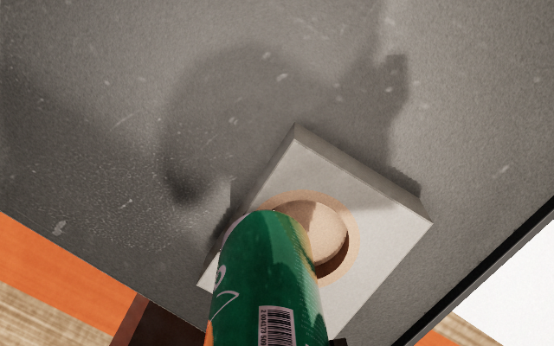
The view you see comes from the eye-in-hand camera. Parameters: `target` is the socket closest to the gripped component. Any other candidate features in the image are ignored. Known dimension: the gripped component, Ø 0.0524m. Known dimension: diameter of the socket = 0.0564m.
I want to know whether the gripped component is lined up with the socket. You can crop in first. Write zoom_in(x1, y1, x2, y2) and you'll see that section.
zoom_in(120, 106, 360, 346)
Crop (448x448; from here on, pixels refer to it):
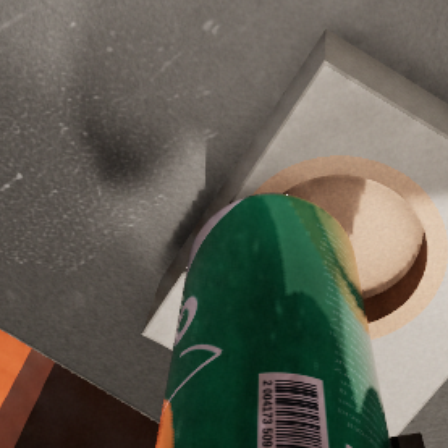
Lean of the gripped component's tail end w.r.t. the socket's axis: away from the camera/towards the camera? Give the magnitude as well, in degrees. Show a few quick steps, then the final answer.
If it were straight, the gripped component would be seen about 31° from end-on
It's seen about 29° from end-on
Its tail end leans 31 - 29 = 2° towards the camera, so its leading end points away from the camera
=> 2° towards
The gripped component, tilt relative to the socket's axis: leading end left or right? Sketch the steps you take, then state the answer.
Leading end at (272, 257)
50 mm back along its center line: (272, 350)
If it were straight, that would be at (259, 353)
The difference has a component of 13.3 px right
At about 3.75 px/mm, that's 13.3 / 3.75 = 3.5 mm
Its tail end leans asin(3.5 / 50) = 4° that way, so its leading end points left
=> left
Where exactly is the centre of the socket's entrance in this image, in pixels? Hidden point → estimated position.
(339, 253)
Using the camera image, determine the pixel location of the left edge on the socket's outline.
(252, 248)
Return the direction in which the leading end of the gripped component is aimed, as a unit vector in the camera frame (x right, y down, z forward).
[-0.03, -0.35, 0.93]
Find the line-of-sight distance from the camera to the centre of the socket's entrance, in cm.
28.2 cm
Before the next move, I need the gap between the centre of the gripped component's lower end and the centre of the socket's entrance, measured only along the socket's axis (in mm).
2.8
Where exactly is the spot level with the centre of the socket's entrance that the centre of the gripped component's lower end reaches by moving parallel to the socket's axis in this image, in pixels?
(272, 252)
